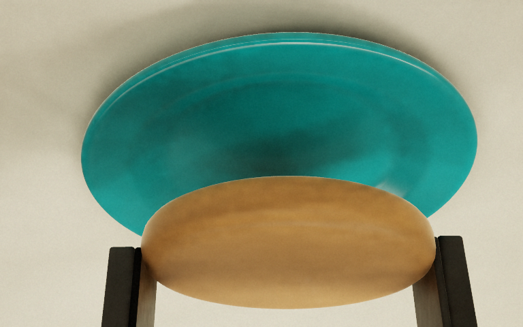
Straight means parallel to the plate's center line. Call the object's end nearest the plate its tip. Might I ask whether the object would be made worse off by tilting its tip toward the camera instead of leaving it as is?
Yes
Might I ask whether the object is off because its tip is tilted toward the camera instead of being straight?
Yes
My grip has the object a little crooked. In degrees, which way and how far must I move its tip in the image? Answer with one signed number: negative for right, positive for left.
3°
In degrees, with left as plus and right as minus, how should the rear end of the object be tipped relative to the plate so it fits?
-3°
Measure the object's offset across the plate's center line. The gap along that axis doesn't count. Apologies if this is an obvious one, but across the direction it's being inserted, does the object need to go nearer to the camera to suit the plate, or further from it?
further
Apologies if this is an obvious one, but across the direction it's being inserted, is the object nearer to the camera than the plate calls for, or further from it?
nearer
